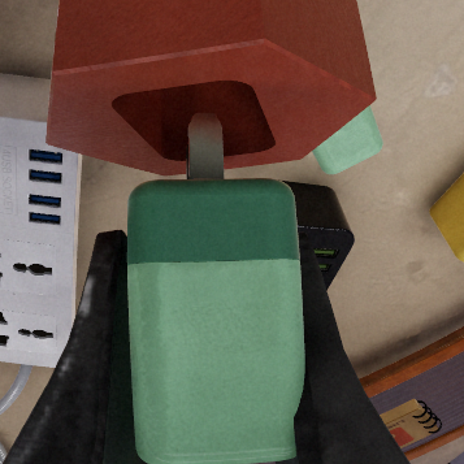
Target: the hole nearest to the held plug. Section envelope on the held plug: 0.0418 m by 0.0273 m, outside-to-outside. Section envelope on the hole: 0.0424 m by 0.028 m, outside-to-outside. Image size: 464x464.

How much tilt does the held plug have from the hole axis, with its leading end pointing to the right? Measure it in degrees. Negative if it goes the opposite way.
1

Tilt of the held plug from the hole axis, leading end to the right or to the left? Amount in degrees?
right, 1°

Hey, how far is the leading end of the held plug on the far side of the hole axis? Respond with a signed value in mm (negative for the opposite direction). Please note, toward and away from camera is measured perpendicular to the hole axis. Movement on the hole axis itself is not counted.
-8

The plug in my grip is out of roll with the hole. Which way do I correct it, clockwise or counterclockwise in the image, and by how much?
Counterclockwise, by 18°.

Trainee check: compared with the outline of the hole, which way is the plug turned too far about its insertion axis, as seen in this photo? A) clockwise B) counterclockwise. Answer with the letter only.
A

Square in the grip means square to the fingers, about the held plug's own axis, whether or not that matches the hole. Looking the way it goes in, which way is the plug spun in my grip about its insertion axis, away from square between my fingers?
Clockwise

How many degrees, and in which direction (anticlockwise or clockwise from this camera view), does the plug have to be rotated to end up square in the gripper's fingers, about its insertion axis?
7°, anticlockwise

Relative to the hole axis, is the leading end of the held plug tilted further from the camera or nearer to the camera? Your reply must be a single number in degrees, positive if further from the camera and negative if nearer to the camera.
-1

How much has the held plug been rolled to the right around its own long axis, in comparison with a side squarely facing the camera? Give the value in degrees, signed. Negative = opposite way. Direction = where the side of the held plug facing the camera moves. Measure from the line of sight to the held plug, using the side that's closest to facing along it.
4
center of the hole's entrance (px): (201, 127)
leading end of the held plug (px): (202, 125)
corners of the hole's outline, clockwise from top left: (101, 96), (248, 76), (278, 149), (168, 163)
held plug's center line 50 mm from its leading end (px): (212, 383)
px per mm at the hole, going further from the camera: 1.7
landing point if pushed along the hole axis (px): (201, 112)
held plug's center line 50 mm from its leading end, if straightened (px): (216, 383)
